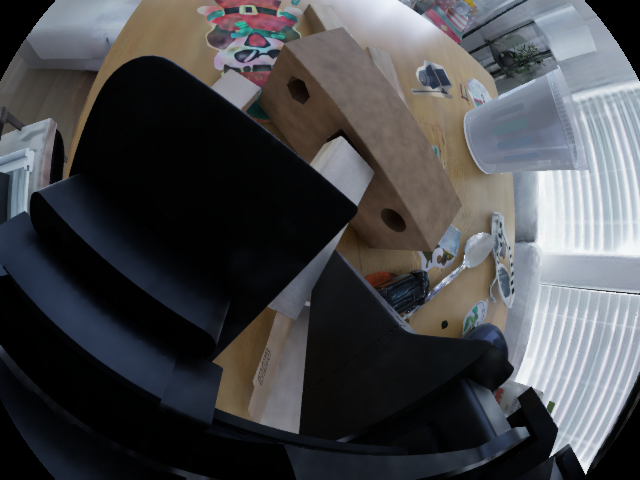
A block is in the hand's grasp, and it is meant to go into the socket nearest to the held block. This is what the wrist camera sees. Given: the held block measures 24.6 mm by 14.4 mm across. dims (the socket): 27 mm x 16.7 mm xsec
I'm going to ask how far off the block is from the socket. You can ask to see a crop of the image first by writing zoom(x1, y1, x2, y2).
zoom(300, 80, 420, 200)
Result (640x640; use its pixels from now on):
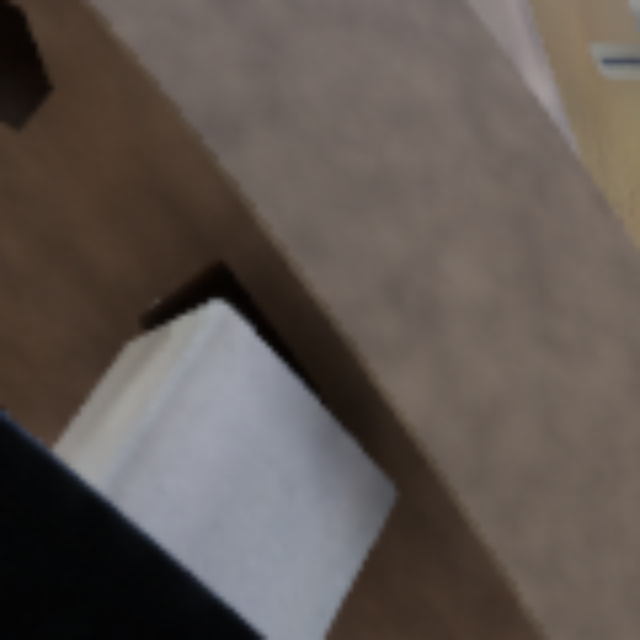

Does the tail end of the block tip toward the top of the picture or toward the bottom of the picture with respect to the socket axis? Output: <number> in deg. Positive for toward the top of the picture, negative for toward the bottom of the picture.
-16

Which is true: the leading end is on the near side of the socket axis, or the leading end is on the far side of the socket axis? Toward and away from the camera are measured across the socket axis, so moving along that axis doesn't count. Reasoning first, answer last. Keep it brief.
Leading end at [263, 416], socket at [260, 403]
Gap along the axis ≈ 4.4 mm
Pushed straight in, it lands at [293, 392]
Its miss has a component of 32.6 px to the near side
Scale that way ≈ 6.42 px/mm
Offset = 32.6 / 6.42 = 5.1 mm
Answer: Near side

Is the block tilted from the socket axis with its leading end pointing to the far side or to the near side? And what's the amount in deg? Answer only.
2 deg to the far side

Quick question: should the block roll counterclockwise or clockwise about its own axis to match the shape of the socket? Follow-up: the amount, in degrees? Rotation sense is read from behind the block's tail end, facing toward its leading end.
8 deg counterclockwise

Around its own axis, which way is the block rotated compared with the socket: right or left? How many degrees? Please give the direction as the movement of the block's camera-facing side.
8 deg right

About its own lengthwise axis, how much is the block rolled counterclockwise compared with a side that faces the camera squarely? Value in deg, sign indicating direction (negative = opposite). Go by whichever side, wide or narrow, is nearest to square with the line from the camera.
-26
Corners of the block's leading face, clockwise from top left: [123, 343], [222, 295], [403, 494], [296, 520]
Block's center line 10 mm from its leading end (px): [214, 496]
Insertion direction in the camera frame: [0.68, -0.66, 0.31]
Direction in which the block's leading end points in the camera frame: [0.47, -0.84, 0.28]
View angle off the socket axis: 54 deg
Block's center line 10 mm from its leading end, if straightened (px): [189, 475]
